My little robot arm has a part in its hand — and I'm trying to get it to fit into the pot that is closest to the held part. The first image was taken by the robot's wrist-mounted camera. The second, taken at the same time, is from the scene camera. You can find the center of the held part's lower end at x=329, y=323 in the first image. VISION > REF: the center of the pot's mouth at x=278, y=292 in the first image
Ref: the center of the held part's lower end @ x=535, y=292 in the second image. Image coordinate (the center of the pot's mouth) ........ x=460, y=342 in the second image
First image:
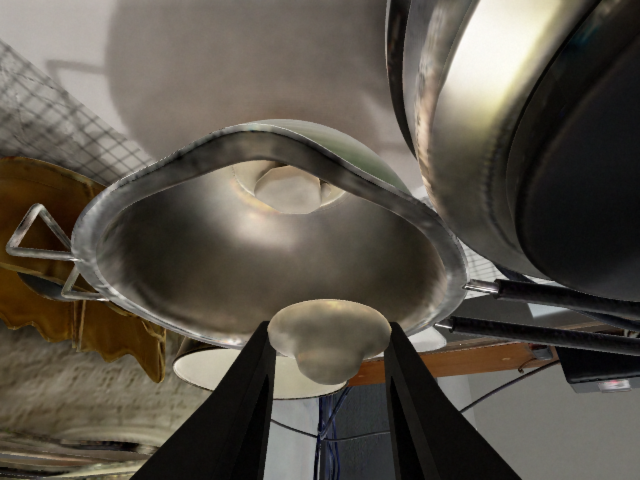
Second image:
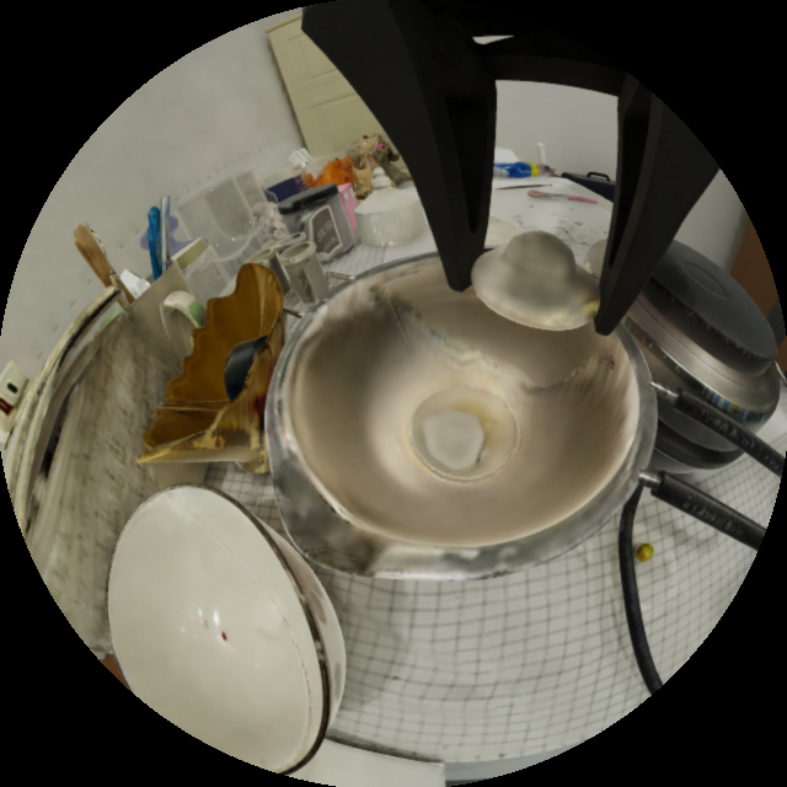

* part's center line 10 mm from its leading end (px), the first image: x=329, y=356
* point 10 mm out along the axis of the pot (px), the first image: x=275, y=319
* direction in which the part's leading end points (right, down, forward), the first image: [0.02, -0.80, 0.59]
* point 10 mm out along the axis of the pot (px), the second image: x=459, y=315
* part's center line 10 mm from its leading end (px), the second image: x=540, y=259
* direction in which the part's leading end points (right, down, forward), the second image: [0.17, 0.60, 0.79]
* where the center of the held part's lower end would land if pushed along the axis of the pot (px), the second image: x=528, y=334
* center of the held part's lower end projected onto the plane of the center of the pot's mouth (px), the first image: x=330, y=277

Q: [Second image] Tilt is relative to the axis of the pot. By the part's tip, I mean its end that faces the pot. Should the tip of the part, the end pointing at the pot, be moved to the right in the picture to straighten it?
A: Yes

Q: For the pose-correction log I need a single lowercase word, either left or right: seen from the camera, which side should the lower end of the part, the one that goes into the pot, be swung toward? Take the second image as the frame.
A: right

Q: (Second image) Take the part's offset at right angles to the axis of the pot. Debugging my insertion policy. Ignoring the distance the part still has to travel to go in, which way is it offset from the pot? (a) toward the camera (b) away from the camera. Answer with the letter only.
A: b

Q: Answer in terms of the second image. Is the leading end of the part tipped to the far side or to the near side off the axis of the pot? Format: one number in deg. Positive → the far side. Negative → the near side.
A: -1
